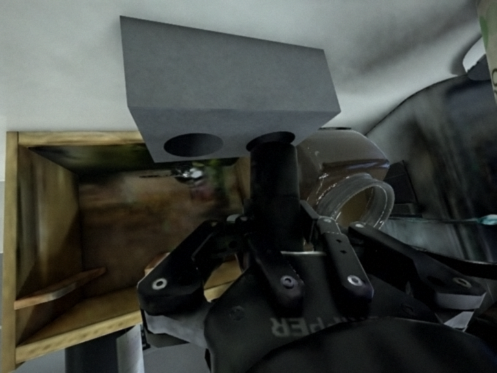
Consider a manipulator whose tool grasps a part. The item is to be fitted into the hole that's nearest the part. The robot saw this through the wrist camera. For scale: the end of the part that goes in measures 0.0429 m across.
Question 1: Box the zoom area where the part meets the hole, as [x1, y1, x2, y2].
[190, 130, 370, 310]
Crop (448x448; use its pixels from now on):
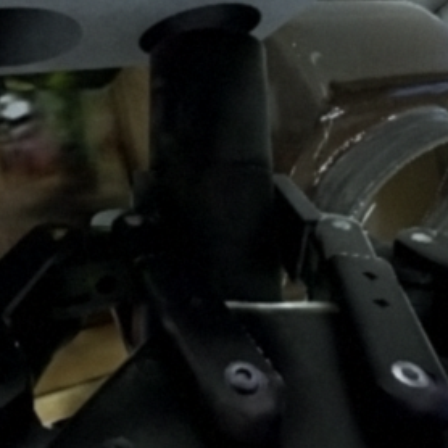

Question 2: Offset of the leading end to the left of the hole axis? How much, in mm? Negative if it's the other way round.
-0.8

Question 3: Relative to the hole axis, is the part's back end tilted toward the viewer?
yes

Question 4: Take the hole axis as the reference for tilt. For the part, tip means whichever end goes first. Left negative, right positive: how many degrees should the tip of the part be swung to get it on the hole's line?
-10°

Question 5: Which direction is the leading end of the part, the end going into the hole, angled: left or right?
right

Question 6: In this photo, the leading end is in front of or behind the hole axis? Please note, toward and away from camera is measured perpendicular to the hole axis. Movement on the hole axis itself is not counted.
behind
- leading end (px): (206, 54)
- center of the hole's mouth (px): (199, 32)
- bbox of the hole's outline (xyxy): [138, 3, 261, 56]
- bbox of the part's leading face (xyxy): [149, 26, 264, 77]
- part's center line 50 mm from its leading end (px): (209, 186)
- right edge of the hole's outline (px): (261, 17)
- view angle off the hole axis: 69°
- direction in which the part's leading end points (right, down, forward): [0.01, -0.97, 0.26]
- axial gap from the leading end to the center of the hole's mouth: 8.0 mm
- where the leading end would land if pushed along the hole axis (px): (202, 35)
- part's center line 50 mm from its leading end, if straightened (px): (234, 185)
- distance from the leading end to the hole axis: 2.9 mm
